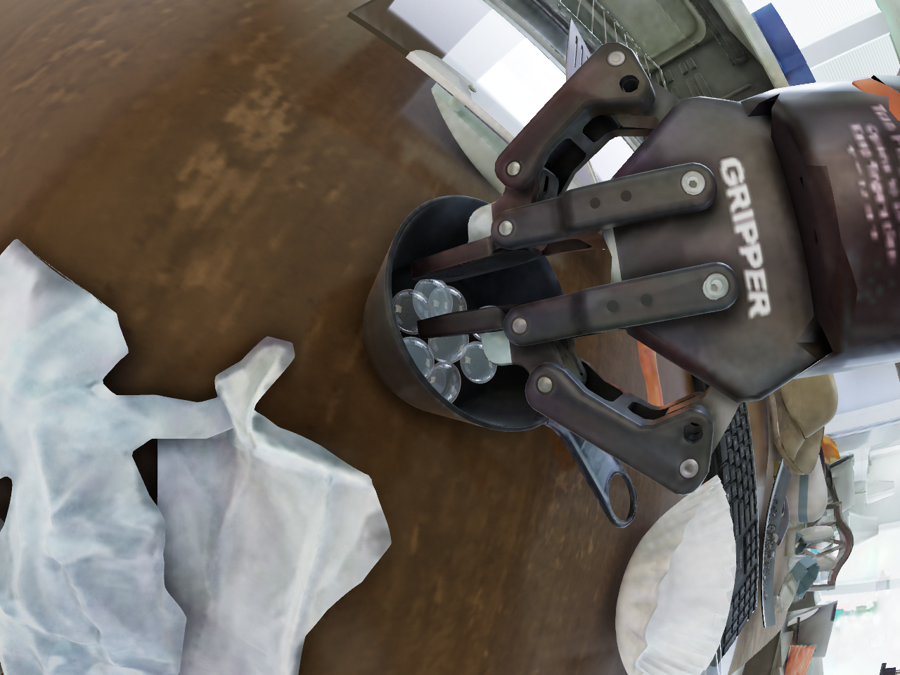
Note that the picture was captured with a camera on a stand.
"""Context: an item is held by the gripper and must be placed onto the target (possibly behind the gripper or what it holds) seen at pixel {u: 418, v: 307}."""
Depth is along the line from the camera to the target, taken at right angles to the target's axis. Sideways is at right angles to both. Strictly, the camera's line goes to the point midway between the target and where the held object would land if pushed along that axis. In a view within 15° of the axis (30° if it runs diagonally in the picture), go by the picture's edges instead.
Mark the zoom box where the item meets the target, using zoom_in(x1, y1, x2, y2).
zoom_in(370, 260, 470, 360)
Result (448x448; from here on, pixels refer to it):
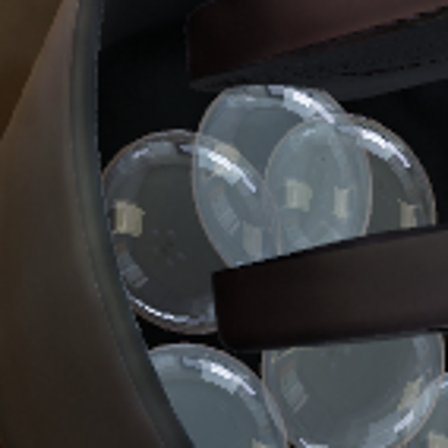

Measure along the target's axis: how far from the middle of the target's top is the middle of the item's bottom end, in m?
0.0053 m

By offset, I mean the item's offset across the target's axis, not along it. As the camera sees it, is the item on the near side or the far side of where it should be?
the far side

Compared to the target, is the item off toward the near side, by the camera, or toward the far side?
Toward the far side, 0.6 mm.

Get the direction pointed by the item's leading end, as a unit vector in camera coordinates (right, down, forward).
[-0.75, 0.11, 0.65]

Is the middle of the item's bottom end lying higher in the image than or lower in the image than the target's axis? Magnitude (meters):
0.0002 m higher

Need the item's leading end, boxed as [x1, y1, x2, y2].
[179, 88, 324, 291]

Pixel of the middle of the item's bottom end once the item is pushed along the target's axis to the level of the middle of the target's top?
(223, 207)

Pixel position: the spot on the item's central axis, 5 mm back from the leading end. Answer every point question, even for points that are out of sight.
(296, 179)

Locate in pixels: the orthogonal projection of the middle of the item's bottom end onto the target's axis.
(251, 194)

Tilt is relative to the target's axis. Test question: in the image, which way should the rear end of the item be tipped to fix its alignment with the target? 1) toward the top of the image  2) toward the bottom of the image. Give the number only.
1

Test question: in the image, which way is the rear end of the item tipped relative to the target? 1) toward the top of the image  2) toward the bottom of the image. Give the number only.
2

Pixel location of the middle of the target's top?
(219, 212)

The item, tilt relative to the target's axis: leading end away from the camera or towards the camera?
towards

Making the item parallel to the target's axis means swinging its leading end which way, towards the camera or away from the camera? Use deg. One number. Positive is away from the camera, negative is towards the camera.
7.6

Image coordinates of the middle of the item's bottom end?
(254, 189)

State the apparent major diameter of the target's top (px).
128

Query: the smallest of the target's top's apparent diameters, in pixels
102
